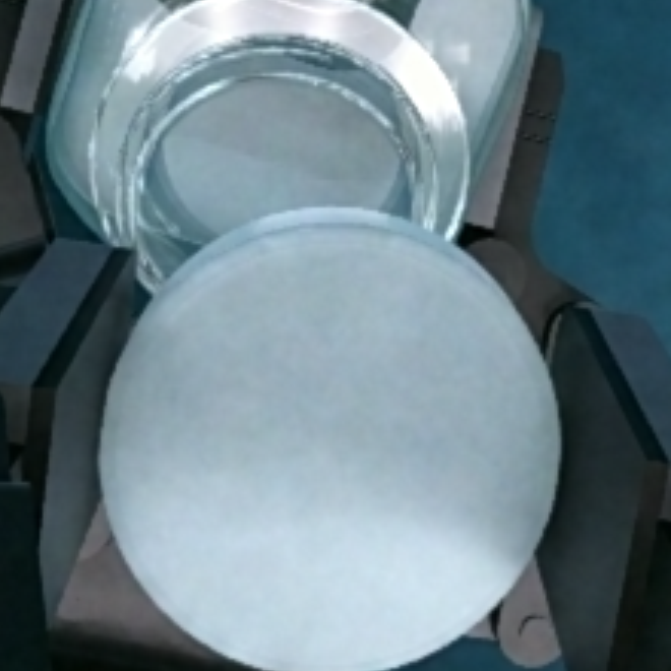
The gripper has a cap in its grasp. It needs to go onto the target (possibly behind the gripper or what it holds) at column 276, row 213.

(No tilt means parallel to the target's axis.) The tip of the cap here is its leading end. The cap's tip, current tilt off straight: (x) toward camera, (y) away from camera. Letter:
y

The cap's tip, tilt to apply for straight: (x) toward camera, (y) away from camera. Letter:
x

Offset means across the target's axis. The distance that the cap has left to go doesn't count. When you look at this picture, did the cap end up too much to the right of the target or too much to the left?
right

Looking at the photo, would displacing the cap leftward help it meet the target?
Yes

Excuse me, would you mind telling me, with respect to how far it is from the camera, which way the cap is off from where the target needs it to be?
Too far from the camera

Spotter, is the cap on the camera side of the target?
No

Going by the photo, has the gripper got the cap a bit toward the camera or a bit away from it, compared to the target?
A bit away from the camera, 7 mm.
